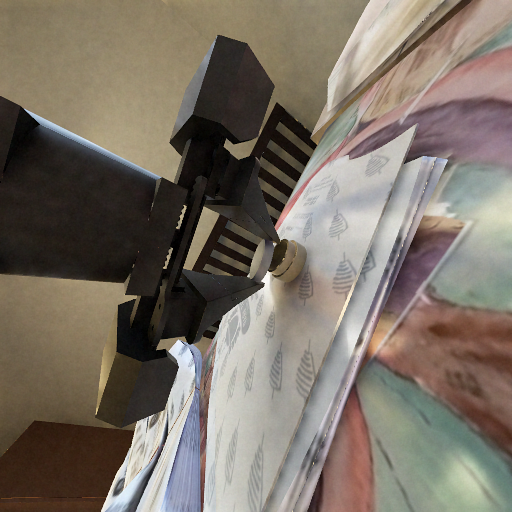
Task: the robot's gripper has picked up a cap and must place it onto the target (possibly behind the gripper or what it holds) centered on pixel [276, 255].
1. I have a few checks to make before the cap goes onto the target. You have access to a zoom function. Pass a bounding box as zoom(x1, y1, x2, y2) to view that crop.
zoom(230, 210, 330, 310)
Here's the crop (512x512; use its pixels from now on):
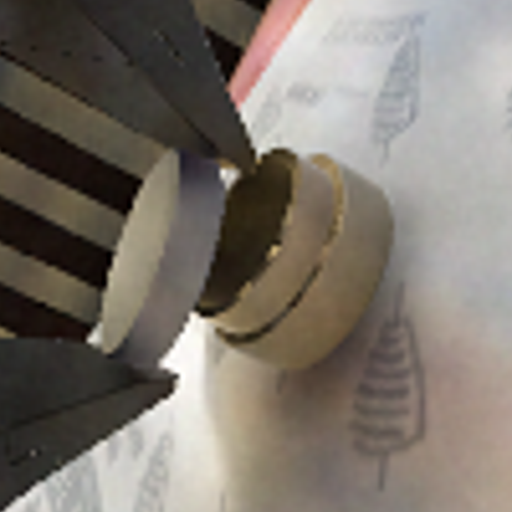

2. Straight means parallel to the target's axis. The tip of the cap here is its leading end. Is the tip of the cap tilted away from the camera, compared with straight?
No

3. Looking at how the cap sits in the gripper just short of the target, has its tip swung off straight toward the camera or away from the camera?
Its tip has swung 6° toward the camera.

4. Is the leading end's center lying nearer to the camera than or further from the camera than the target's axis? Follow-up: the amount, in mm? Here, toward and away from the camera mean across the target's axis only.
Hard to tell from this view: somewhere between 2.0 mm further and 12.0 mm further. I'd look again from closer, or from another side.

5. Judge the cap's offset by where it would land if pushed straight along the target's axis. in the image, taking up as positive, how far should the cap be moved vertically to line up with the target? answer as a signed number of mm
+10.3 mm

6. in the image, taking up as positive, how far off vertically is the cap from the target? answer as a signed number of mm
-10.3 mm

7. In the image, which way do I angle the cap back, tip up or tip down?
Tip down

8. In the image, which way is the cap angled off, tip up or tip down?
Tip up
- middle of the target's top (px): (239, 231)
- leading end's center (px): (179, 264)
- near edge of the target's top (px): (279, 247)
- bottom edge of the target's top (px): (195, 315)
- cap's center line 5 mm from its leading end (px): (153, 256)
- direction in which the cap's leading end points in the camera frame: [0.93, 0.32, 0.18]
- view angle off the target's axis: 67°
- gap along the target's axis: 5.8 mm
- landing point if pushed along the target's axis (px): (205, 278)
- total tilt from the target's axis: 10°
